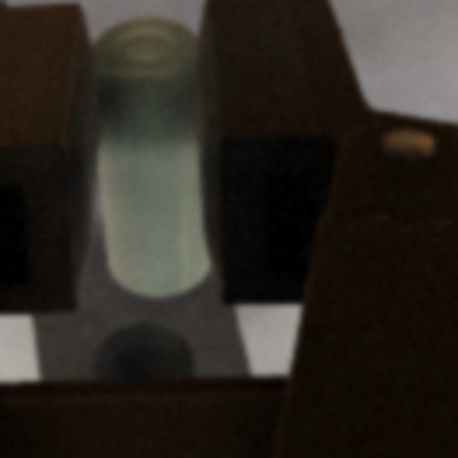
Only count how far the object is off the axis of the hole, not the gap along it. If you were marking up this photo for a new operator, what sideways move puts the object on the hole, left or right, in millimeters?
Left, 3.7 mm

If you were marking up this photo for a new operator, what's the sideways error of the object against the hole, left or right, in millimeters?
Right, 3.7 mm

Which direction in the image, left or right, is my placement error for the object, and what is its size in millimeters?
Right, 3.7 mm

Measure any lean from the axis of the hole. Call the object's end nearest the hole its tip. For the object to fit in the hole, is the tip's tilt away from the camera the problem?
No
